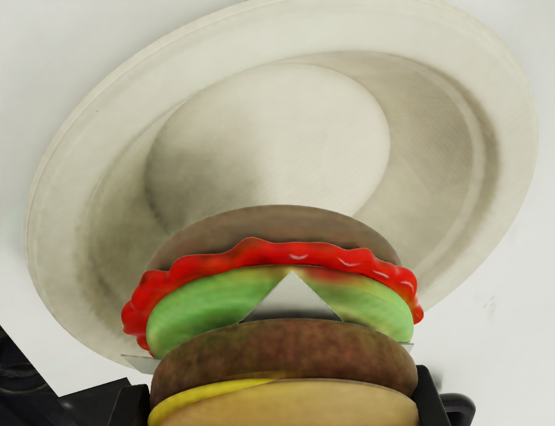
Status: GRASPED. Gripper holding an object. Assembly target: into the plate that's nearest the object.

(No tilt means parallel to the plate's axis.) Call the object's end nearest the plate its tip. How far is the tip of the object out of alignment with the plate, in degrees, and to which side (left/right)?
14 degrees, right

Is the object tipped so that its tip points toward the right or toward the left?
Its tip points toward the right.

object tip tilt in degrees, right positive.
14

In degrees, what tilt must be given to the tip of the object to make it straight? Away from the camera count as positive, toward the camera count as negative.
+4°

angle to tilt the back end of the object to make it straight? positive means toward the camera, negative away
+4°

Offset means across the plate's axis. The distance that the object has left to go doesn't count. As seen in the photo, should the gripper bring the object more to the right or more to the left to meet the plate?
It should bring it more to the right.

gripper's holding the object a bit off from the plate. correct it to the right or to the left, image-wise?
to the right
